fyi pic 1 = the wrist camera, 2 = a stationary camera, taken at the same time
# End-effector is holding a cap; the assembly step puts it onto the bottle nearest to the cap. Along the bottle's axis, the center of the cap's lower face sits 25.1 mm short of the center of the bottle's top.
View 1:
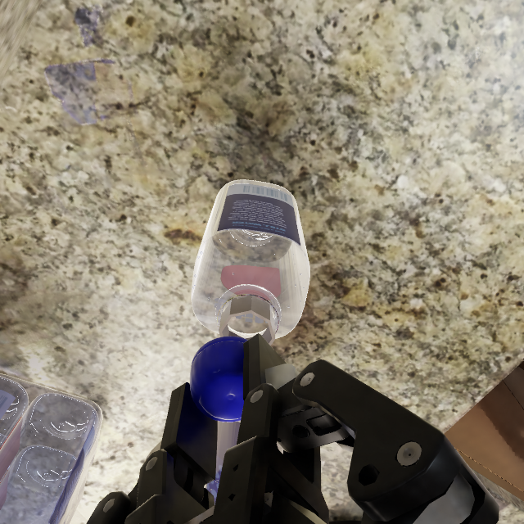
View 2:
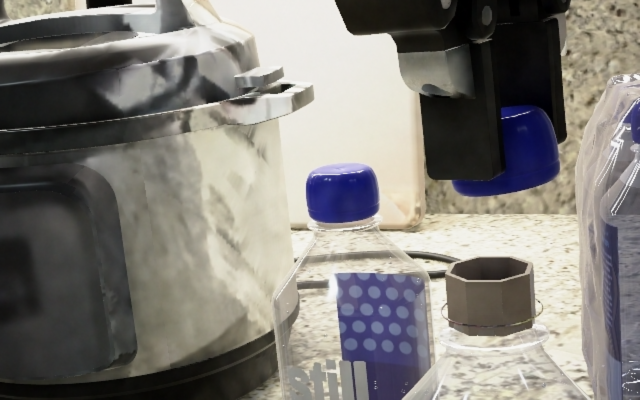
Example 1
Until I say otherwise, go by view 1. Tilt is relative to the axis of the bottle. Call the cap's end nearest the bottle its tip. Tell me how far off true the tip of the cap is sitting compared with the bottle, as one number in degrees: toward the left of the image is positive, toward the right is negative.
6.1°
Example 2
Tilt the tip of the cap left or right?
Right
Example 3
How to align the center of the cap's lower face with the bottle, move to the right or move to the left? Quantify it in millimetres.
7 mm right
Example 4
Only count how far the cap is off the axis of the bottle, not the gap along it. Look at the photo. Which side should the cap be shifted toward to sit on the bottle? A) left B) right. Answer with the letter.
B
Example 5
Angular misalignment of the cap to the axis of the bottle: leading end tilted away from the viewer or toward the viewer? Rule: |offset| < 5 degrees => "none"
none
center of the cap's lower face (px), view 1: [228, 364]
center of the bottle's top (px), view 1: [247, 335]
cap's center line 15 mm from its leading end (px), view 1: [230, 388]
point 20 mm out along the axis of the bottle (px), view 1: [245, 359]
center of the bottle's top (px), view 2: [489, 268]
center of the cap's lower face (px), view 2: [507, 183]
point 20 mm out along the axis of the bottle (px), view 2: [485, 203]
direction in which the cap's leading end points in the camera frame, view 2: [0.21, 0.96, 0.18]
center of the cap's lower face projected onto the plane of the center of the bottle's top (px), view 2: [511, 264]
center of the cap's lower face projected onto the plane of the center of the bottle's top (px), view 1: [232, 334]
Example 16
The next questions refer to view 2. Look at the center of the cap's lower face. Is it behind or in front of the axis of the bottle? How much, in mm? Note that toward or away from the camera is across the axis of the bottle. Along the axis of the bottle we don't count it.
2 mm behind
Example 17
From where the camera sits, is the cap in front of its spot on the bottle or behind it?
behind
